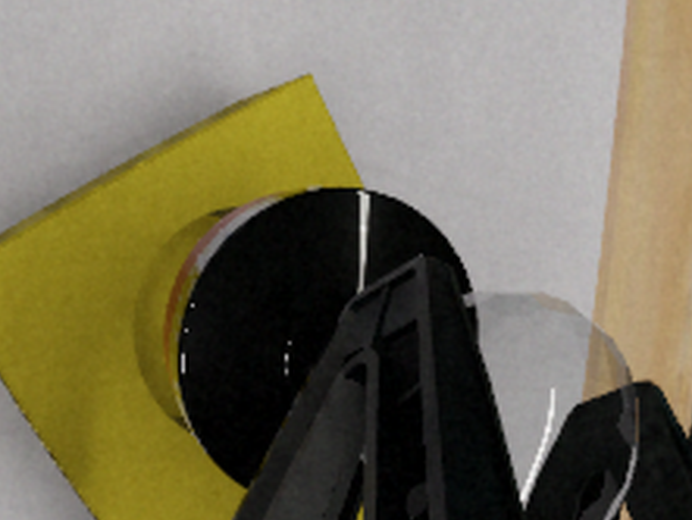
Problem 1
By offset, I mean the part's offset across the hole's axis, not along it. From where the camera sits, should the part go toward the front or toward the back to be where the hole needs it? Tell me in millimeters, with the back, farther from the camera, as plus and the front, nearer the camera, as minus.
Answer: +7 mm

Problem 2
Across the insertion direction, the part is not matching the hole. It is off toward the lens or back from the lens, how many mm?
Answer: Toward the lens, 7 mm.

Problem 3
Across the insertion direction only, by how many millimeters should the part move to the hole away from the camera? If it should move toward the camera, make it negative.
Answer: +7 mm

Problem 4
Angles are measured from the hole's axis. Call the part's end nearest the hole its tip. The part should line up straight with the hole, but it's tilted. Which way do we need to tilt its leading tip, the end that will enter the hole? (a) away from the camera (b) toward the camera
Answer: b

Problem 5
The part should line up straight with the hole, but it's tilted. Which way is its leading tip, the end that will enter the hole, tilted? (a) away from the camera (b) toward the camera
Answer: a

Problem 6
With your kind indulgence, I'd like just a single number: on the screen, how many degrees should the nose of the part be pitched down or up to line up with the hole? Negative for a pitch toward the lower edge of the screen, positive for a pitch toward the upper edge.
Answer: -8°

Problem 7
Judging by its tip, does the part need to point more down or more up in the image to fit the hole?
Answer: down

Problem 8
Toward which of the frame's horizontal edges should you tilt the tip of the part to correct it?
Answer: Toward the bottom edge
